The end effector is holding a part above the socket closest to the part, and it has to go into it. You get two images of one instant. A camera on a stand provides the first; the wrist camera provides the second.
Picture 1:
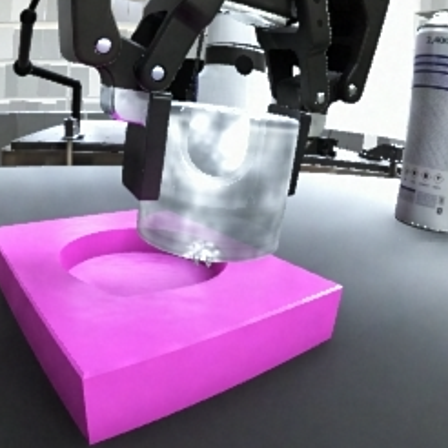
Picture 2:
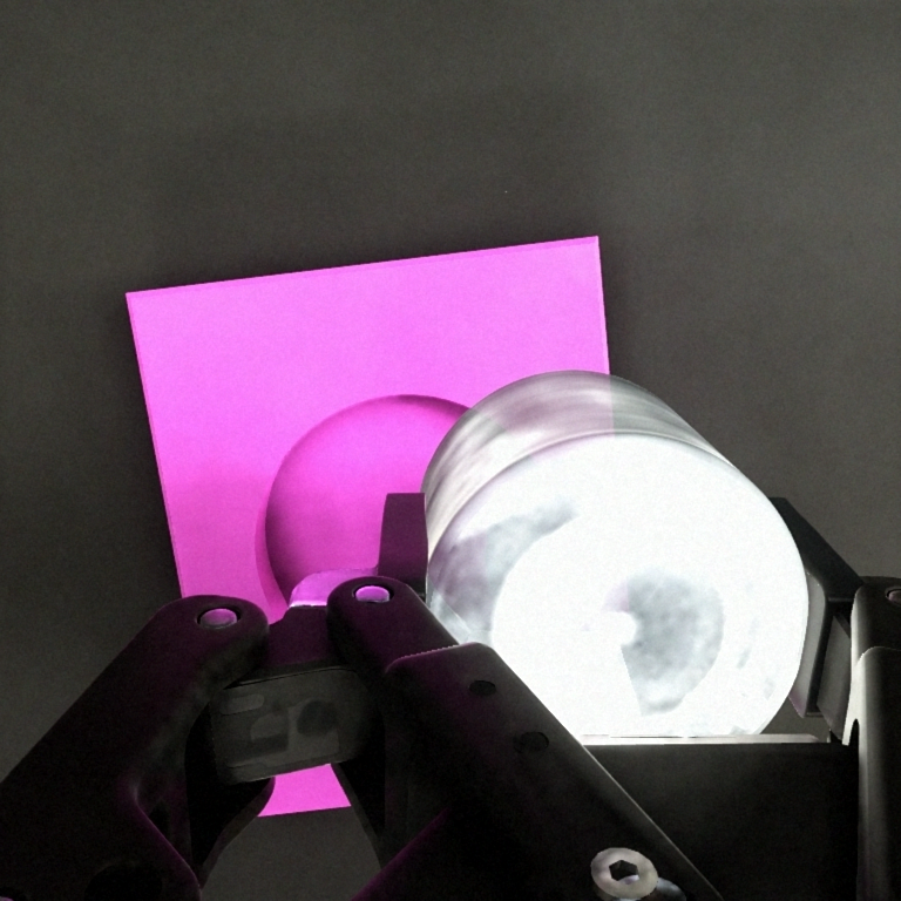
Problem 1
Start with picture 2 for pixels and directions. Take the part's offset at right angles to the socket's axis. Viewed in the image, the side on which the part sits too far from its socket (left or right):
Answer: Right
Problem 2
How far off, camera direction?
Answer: 2.9 mm too close to the camera.
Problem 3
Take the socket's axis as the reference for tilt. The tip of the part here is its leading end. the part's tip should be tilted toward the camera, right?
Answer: no
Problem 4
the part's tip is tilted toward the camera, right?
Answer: yes
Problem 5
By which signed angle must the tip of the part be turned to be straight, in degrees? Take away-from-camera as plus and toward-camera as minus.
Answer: +4°
